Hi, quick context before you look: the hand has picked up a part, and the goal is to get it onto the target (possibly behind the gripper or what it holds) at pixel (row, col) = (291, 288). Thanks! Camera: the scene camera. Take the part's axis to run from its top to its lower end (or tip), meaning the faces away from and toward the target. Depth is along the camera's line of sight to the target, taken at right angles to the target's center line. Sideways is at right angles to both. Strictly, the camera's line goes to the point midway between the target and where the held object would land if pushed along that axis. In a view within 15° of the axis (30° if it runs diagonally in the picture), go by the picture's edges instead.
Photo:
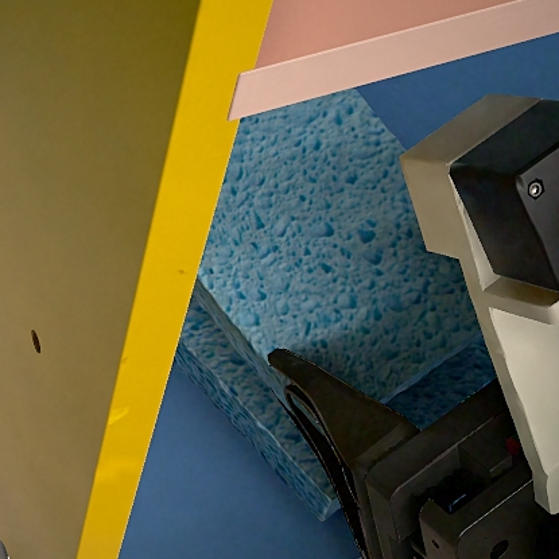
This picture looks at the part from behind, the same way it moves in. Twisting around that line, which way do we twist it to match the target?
Counterclockwise.
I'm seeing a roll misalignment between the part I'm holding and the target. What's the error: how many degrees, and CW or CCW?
2.0° CW
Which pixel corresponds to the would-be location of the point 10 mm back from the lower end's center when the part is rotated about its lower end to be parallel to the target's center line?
(296, 207)
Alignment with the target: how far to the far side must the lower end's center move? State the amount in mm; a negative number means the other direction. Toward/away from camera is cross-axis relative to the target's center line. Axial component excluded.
-7.3
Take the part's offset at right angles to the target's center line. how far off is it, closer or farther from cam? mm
farther, 7.3 mm
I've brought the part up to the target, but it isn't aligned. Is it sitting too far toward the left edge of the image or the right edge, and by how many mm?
The left edge, 6.1 mm
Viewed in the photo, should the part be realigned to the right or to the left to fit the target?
Right
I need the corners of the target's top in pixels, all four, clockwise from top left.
(68, 220), (251, 103), (515, 364), (330, 504)
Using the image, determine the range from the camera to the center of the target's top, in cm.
53.8 cm
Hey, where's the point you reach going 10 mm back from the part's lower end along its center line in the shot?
(295, 212)
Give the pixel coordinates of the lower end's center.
(290, 226)
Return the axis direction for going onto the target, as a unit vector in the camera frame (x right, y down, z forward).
[-0.05, 0.49, 0.87]
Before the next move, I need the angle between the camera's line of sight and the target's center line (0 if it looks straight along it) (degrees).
32.6
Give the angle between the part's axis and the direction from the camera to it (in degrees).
24.1
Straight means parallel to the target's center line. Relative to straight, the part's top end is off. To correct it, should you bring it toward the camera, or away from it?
away
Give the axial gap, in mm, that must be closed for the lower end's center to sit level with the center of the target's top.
22.8 mm
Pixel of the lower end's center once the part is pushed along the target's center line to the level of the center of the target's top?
(276, 265)
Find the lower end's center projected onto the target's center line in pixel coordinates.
(302, 252)
